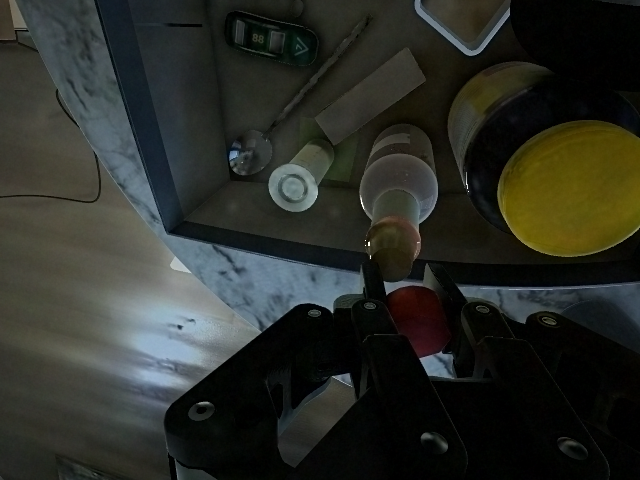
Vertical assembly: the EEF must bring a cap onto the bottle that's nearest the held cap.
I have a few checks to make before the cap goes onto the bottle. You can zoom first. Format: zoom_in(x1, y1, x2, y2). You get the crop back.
zoom_in(320, 190, 480, 350)
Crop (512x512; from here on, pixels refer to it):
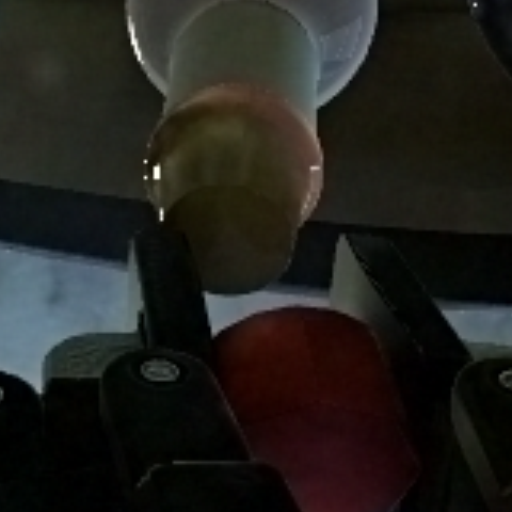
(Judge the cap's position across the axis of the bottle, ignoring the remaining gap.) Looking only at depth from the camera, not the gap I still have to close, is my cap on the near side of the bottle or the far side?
It's on the far side.
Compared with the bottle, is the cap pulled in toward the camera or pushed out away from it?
Pushed out
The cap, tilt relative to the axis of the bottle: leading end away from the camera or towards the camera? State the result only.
Towards
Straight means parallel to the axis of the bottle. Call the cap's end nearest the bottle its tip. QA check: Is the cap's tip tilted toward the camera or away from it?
The tip is tilted 8° toward the camera.
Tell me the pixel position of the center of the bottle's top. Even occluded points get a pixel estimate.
[225, 241]
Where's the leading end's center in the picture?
[290, 377]
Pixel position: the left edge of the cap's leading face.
[190, 381]
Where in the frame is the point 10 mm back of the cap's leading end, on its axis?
[304, 442]
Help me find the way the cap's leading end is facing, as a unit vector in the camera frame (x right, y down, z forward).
[0.03, -0.60, 0.80]
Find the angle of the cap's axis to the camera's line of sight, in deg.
48°
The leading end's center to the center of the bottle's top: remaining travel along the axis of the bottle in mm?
23 mm
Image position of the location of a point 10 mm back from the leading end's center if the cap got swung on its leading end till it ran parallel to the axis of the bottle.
[289, 433]
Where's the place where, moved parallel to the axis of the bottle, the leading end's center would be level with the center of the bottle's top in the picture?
[291, 271]
